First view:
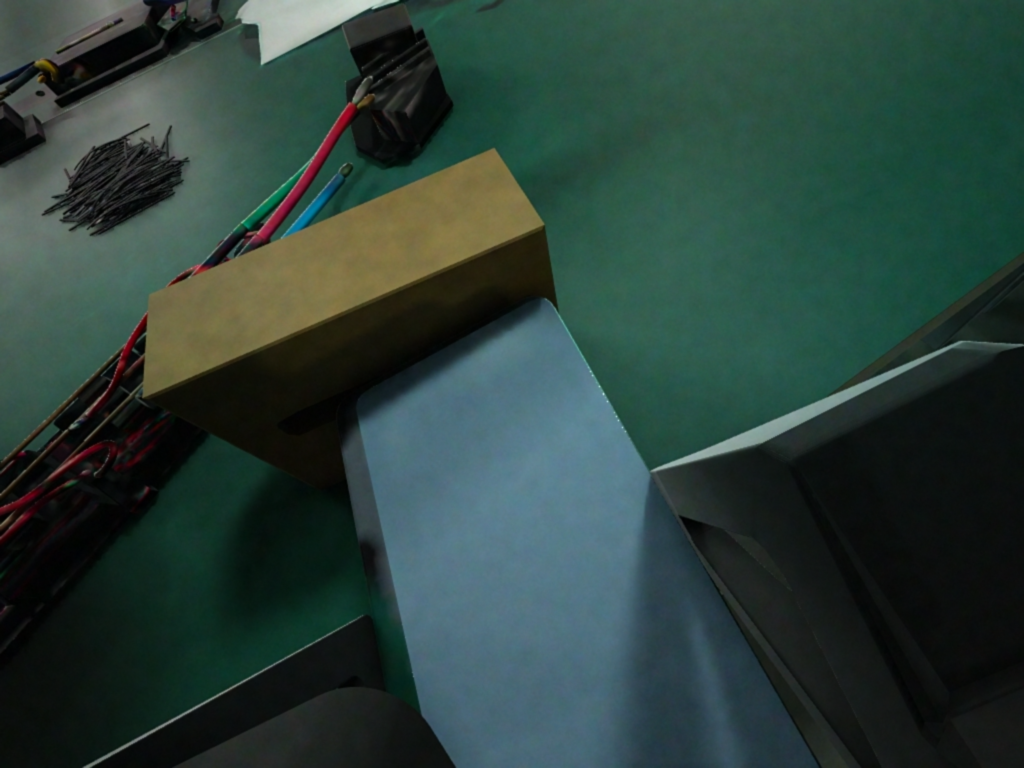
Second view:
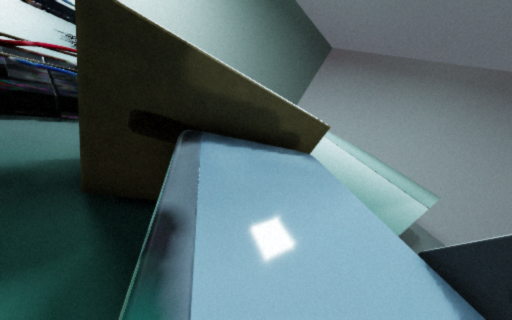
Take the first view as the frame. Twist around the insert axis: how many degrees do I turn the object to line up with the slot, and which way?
8°, clockwise

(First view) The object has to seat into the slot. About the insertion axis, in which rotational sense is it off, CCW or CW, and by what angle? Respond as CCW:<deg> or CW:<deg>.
CCW:8

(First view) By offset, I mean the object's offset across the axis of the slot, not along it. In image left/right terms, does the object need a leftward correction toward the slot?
Yes

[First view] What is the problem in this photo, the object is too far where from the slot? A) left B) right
B

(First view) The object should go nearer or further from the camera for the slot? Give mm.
Further, 9.7 mm.
